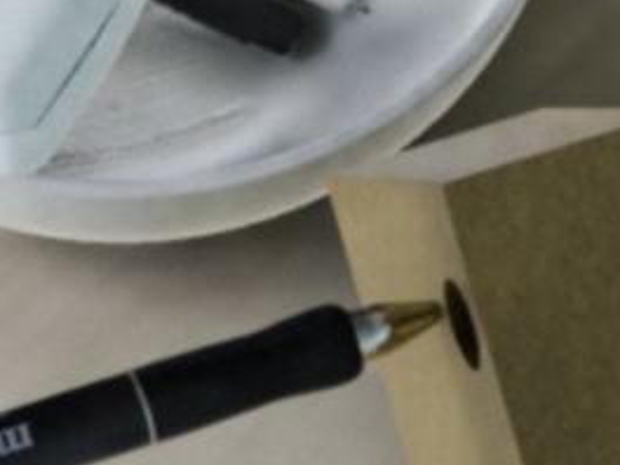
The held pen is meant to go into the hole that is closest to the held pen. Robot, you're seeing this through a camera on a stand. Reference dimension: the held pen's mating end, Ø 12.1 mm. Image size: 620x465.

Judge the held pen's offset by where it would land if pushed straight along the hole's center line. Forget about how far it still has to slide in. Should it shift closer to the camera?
Yes
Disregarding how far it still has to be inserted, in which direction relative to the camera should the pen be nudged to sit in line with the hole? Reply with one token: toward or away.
toward
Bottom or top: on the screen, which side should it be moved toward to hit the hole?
bottom
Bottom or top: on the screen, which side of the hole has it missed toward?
top
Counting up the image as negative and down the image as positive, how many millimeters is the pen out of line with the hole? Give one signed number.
-3.0 mm
